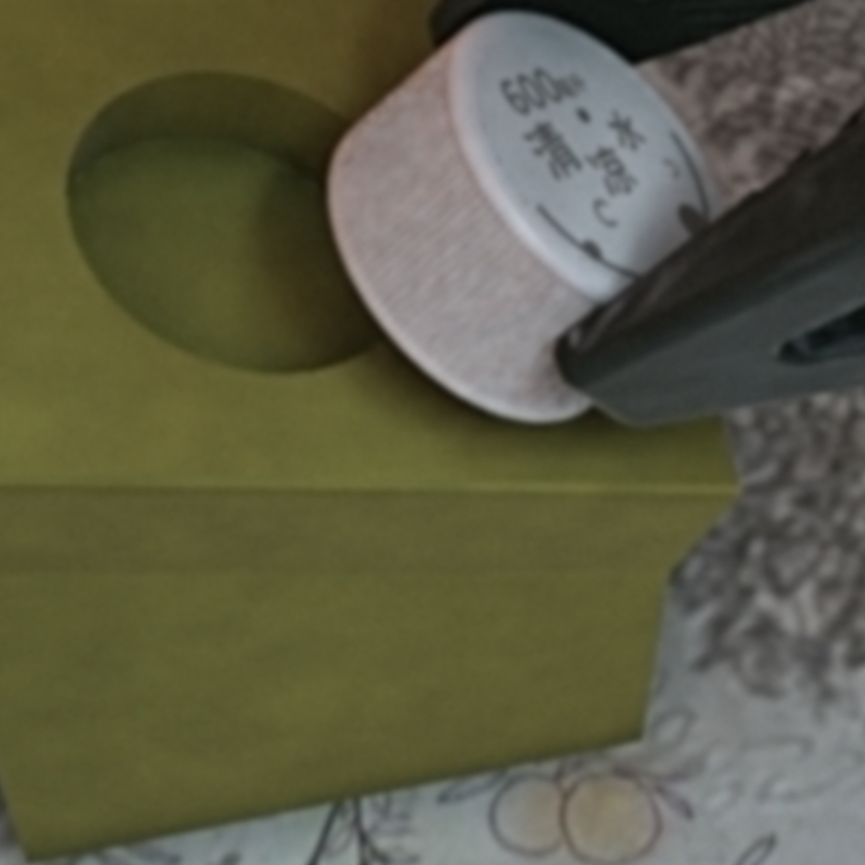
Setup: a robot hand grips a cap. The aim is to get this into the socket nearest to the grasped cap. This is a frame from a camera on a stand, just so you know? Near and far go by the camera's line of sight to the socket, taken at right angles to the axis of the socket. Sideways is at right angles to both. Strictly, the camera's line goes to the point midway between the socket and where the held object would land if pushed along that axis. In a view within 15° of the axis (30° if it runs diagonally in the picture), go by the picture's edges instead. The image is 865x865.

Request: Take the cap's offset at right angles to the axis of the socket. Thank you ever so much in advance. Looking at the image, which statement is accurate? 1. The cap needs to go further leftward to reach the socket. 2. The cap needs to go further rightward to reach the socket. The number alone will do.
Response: 1

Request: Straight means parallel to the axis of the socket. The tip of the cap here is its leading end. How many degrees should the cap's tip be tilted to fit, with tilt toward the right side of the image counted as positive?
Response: 15°

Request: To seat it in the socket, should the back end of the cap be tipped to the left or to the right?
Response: left

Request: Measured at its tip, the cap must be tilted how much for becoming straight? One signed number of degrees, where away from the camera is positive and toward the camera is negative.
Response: +11°

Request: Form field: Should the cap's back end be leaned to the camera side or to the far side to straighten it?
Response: The back end should be leaned 11° to the camera side.

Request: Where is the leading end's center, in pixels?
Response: [475, 263]

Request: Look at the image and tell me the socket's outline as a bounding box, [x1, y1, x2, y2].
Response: [66, 72, 422, 373]

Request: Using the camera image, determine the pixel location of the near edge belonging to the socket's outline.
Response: [171, 345]

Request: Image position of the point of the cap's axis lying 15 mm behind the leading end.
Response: [597, 158]

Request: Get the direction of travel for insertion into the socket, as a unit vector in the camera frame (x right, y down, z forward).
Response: [-0.33, 0.52, 0.79]

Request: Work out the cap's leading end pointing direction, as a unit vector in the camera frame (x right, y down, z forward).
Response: [-0.60, 0.49, 0.62]

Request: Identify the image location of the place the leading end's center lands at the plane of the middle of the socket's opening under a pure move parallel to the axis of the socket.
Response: [449, 304]
